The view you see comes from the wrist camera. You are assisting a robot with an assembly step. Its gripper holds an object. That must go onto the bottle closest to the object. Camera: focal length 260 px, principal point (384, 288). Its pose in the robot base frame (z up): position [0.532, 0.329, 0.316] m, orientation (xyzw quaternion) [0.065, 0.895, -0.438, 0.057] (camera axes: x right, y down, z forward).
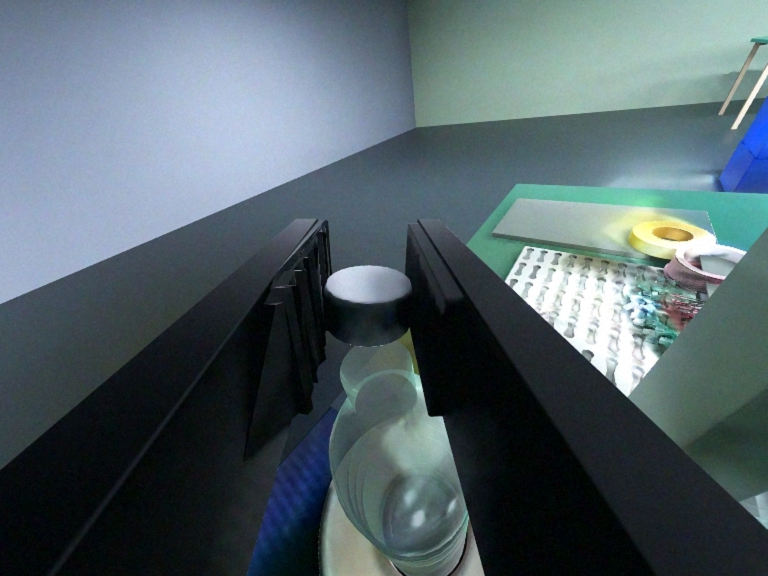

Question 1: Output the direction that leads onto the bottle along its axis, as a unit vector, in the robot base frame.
[0.00, 0.00, -1.00]
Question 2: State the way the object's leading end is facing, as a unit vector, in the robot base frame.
[0.19, 0.19, -0.96]
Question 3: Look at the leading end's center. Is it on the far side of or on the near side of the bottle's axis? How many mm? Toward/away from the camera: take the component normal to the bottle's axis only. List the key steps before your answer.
Leading end at (368, 322), bottle at (375, 365)
Gap along the axis ≈ 9.6 mm
Pushed straight on, it lands at (374, 342)
Its miss has a component of 22.0 px to the far side
Scale that way ≈ 2.55 px/mm
Offset = 22.0 / 2.55 = 8.6 mm
Answer: far side, 8.6 mm
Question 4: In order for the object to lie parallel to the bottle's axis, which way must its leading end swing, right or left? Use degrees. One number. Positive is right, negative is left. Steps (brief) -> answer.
Leading end at (368, 322)
10 mm back along its center line: (368, 293)
If it were straight, that would be at (361, 297)
The difference has a component of 8.0 px right
At about 3.54 px/mm, that's 8.0 / 3.54 = 2.3 mm
Its tail end leans asin(2.3 / 10) = 13° that way, so its leading end points left
Answer: 13
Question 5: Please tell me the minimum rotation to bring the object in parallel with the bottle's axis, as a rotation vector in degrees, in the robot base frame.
[-11, 11, 0]
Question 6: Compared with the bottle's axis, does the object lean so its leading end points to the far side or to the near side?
near side
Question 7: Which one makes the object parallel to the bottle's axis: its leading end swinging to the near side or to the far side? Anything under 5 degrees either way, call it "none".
far side
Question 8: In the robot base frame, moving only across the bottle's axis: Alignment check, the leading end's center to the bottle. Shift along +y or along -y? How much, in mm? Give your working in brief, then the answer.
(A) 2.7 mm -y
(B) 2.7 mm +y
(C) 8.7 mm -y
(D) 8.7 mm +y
Move right ≈ -1.6 mm, along [-0.98, -0.19, 0.00]
Move to the far side ≈ -8.6 mm, along [0.19, -0.98, 0.00]
y: -1.6 × -0.19 + -8.6 × -0.98 = 8.7 mm
Answer: D
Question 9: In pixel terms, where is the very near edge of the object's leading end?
(378, 348)
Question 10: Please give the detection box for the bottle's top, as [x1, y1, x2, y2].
[339, 337, 412, 401]
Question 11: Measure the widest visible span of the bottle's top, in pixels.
75 px
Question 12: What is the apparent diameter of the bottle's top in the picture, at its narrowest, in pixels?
61 px
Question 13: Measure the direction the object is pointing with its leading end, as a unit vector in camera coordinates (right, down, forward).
[-0.02, 0.89, 0.45]
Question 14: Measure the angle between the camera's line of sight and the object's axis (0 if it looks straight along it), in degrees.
56 degrees
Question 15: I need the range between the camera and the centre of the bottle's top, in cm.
8.1 cm
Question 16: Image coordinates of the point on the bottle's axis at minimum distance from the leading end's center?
(369, 345)
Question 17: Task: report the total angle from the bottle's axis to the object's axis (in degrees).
16 degrees
